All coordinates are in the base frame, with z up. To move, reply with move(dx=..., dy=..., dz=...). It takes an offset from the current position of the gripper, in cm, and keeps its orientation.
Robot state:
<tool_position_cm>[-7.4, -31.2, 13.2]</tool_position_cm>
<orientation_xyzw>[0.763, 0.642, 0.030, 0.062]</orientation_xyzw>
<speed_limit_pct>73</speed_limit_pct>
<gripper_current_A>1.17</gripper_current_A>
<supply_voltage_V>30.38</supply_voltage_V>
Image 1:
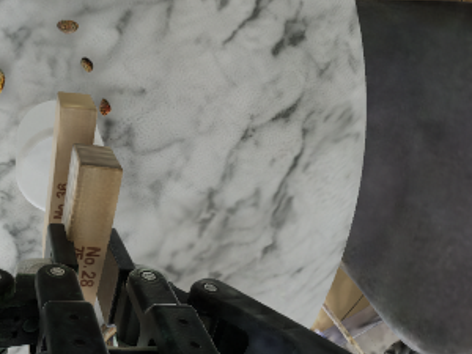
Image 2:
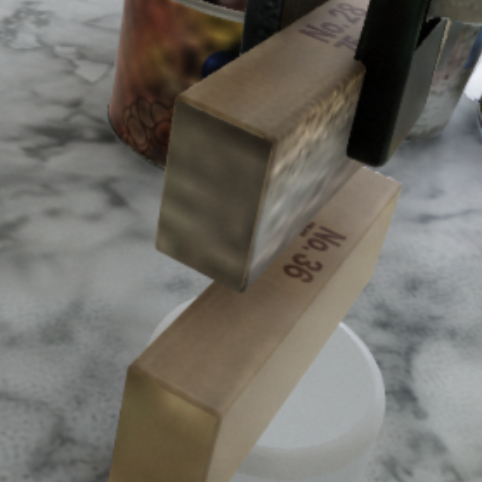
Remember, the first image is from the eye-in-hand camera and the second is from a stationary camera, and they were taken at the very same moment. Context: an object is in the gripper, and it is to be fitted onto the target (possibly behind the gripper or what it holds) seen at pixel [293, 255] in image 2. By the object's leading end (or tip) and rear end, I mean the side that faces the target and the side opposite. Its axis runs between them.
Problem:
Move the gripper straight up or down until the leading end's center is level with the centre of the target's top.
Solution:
move(dx=0.0, dy=0.0, dz=-1.2)
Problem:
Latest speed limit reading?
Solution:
73%
